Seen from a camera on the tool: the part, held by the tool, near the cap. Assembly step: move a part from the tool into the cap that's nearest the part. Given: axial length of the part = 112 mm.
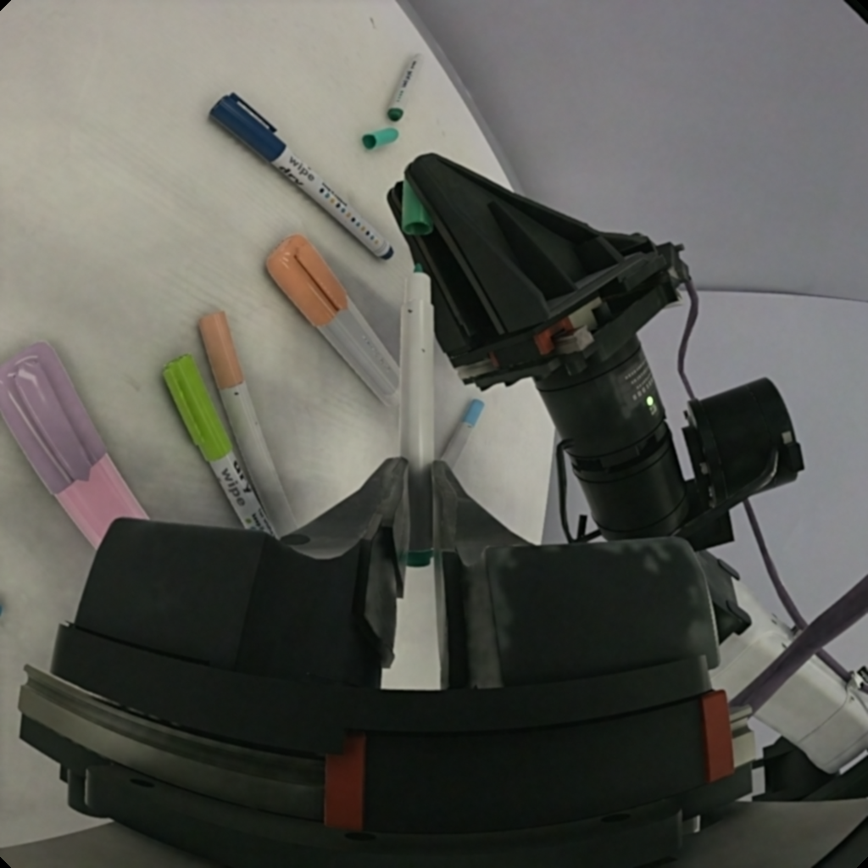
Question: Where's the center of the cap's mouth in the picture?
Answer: (417, 228)
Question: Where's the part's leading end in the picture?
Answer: (418, 263)
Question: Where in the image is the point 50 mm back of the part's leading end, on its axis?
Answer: (416, 388)
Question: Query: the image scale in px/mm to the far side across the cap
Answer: 1.2
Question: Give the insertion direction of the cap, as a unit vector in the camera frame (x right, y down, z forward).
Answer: [0.00, -1.00, 0.03]
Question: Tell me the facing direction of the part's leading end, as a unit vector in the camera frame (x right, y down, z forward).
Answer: [0.00, -0.99, 0.11]
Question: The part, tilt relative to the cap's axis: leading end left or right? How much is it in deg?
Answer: 0°
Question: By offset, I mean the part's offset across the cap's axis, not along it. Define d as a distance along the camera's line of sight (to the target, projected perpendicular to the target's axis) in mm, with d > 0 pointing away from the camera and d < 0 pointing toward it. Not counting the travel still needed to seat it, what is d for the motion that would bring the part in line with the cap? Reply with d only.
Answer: -3
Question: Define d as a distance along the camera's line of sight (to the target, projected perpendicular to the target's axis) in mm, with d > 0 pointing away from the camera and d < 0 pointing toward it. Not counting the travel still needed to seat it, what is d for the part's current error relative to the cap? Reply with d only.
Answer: 3
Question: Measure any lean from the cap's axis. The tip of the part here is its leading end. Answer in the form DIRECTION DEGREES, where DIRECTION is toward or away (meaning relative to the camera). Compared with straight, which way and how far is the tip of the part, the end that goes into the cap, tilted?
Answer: away 5
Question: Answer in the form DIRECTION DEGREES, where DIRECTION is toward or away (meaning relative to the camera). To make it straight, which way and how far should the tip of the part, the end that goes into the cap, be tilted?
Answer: toward 5
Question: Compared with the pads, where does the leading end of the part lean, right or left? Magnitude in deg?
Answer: 0°
